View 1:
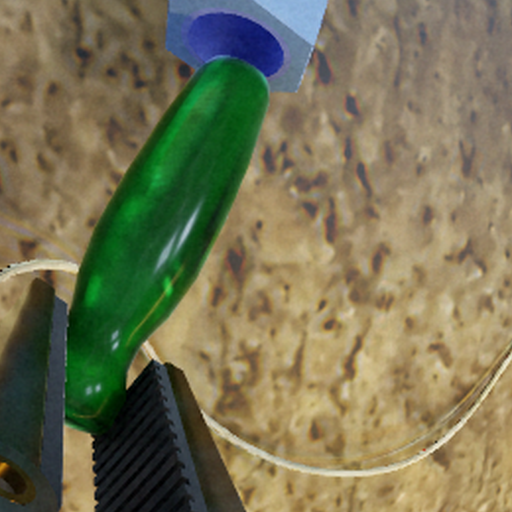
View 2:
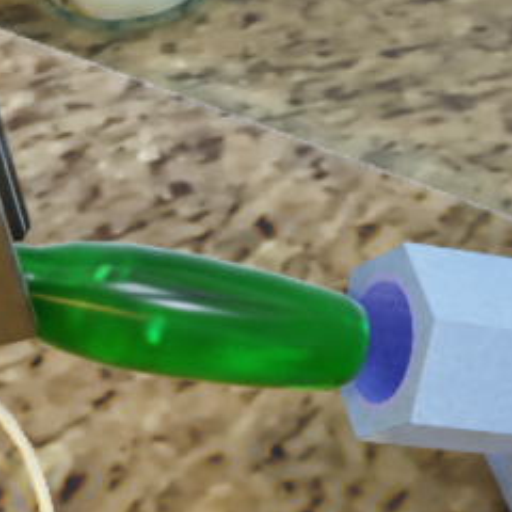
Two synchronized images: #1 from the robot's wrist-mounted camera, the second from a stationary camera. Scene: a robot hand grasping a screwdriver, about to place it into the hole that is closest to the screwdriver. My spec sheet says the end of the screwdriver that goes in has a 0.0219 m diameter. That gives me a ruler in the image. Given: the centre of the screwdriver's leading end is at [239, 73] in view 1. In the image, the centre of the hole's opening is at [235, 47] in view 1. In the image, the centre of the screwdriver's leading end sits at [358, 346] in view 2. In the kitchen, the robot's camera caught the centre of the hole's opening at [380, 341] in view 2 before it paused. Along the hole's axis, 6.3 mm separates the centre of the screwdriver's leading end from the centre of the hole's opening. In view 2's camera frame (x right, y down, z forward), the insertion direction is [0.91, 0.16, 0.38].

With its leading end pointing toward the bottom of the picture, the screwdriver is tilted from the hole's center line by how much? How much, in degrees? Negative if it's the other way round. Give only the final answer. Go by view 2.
3
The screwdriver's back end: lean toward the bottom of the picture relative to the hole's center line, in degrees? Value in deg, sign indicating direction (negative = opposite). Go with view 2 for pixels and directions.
-3
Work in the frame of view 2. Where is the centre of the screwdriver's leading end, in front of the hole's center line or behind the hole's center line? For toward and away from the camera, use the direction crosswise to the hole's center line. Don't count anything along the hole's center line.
in front
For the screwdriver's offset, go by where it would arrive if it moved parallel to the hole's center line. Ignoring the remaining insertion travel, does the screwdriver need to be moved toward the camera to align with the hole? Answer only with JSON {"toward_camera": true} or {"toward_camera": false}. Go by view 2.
{"toward_camera": false}
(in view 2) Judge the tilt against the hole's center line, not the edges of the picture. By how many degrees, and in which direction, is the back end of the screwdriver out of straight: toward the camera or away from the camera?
5°, away from the camera
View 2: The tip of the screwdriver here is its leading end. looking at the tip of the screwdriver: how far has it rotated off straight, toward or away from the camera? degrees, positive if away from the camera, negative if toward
-5°
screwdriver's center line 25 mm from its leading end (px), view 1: [195, 159]
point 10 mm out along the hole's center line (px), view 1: [222, 80]
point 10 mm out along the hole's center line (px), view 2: [335, 336]
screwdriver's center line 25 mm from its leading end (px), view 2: [238, 325]
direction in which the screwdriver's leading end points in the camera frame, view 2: [0.93, 0.20, 0.30]
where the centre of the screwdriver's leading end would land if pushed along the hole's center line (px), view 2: [386, 350]
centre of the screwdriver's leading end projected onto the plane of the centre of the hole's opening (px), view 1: [247, 53]
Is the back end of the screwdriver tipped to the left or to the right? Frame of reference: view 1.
left
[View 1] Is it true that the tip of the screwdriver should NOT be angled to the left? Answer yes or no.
no
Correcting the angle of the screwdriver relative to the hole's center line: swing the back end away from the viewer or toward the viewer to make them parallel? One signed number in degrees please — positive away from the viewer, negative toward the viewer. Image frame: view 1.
1
